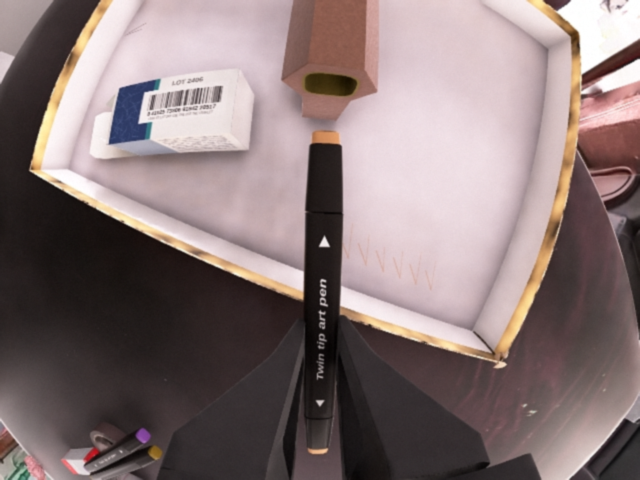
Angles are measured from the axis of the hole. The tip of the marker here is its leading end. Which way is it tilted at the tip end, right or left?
left
